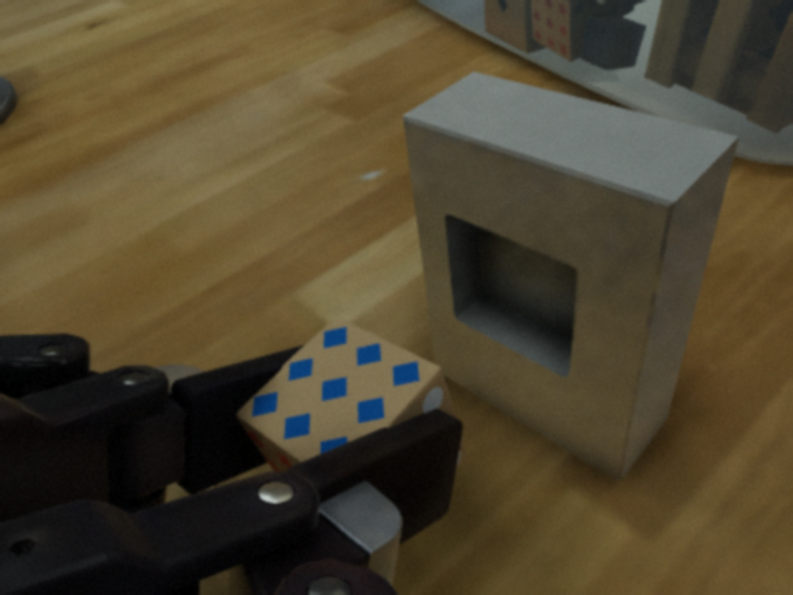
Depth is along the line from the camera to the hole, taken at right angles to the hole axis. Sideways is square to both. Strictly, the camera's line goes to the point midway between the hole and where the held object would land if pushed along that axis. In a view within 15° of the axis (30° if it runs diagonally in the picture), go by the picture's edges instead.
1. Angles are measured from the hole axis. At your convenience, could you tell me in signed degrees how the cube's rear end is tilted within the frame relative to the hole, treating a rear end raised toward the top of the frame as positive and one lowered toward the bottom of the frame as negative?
-3.1°
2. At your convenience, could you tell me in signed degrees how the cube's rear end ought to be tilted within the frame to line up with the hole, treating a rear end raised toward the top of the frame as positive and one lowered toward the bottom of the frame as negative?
+3.1°
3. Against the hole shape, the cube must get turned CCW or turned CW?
CW
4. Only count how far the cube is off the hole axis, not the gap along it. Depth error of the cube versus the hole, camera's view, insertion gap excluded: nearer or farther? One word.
farther
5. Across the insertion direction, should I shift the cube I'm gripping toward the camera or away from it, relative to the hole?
I should shift it toward the camera.
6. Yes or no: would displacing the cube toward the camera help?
Yes
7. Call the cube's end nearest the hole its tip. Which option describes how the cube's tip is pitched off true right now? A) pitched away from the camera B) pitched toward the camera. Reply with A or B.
B
